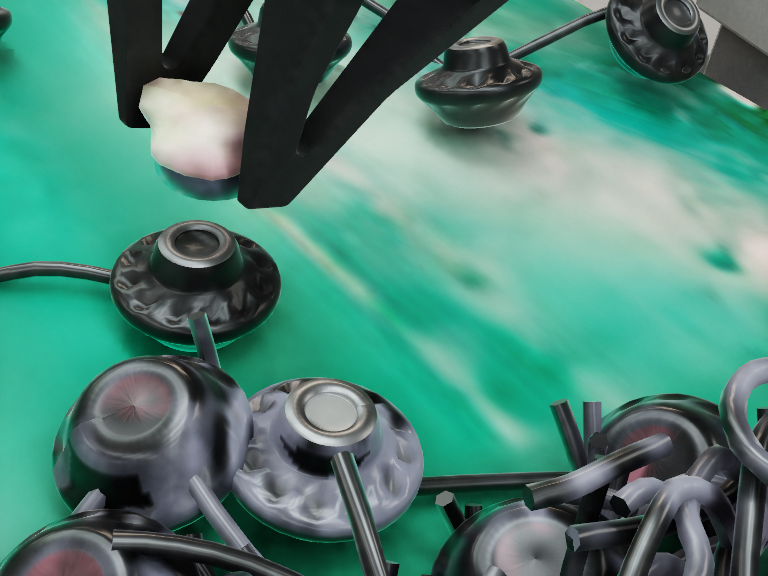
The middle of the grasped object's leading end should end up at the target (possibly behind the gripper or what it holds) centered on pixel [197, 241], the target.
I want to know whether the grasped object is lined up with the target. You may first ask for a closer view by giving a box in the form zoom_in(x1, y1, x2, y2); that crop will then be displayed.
zoom_in(40, 40, 350, 350)
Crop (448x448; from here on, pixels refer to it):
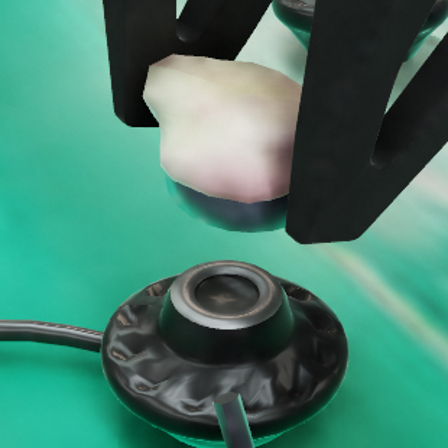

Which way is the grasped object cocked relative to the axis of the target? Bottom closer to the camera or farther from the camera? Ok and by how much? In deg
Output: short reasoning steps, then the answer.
If it were straight, the grasped object would be seen about 56° from end-on
It's seen about 51° from end-on
Its top leans 56 - 51 = 5° closer to the camera, so its bottom points farther from the camera
Final answer: 5° farther

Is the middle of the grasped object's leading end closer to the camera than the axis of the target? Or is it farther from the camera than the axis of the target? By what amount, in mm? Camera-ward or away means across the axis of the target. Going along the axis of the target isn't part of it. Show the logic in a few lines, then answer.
Bottom at [247, 179], target at [227, 290]
Gap along the axis ≈ 19.8 mm
Pushed straight on, it lands at [245, 280]
Its miss has a component of 10.6 px farther from the camera
Scale that way ≈ 3.82 px/mm
Offset = 10.6 / 3.82 = 2.8 mm
Final answer: 2.8 mm farther
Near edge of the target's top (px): [226, 327]
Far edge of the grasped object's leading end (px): [248, 130]
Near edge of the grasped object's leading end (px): [247, 232]
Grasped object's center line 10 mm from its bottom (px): [249, 127]
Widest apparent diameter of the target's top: 116 px
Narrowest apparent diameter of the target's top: 71 px
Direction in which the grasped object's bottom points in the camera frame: [-0.13, 0.70, 0.70]
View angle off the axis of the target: 52°
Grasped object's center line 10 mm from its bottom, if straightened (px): [249, 124]
